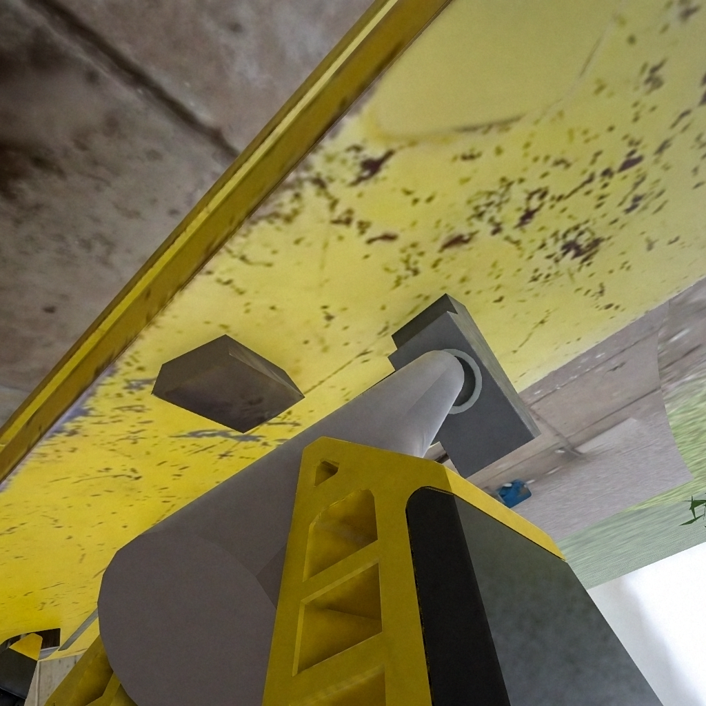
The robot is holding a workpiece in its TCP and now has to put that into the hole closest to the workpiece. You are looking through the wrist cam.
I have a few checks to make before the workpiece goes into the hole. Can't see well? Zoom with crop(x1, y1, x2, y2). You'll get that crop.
crop(320, 260, 530, 470)
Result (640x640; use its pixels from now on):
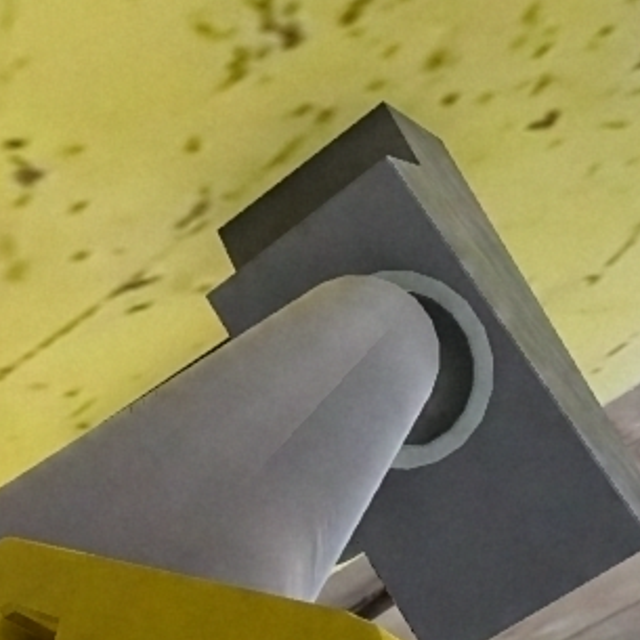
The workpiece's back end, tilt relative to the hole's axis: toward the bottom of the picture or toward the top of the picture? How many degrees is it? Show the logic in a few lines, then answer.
Leading end at (358, 354)
50 mm back along its center line: (311, 403)
If it were straight, that would be at (246, 356)
The difference has a component of 49.1 px toward the bottom of the picture
At about 6.39 px/mm, that's 49.1 / 6.39 = 7.7 mm
Its back end leans asin(7.7 / 50) = 9° that way, so its leading end points toward the top of the picture
=> 9 degrees down
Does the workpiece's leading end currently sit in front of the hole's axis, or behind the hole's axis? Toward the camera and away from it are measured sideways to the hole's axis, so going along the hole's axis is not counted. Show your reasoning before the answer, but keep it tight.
Leading end at (358, 354), hole at (394, 369)
Gap along the axis ≈ 6.4 mm
Pushed straight in, it lands at (370, 353)
Its miss has a component of 23.4 px away from the viewer
Scale that way ≈ 5.03 px/mm
Offset = 23.4 / 5.03 = 4.7 mm
=> behind
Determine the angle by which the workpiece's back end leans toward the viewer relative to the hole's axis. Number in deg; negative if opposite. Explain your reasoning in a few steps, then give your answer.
Leading end at (358, 354)
50 mm back along its center line: (311, 403)
If it were straight, that would be at (246, 356)
The difference has a component of 58.2 px toward the viewer
At about 5.88 px/mm, that's 58.2 / 5.88 = 9.9 mm
Its back end leans asin(9.9 / 50) = 11° that way, so its leading end points away from the viewer
=> 11
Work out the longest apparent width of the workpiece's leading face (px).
160
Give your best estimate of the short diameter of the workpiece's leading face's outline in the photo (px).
154
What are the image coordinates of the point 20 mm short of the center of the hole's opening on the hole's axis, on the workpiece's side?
(357, 371)
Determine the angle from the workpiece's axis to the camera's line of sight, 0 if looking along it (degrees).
12
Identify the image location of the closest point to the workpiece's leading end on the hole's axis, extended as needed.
(383, 370)
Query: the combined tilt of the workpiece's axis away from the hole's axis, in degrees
15
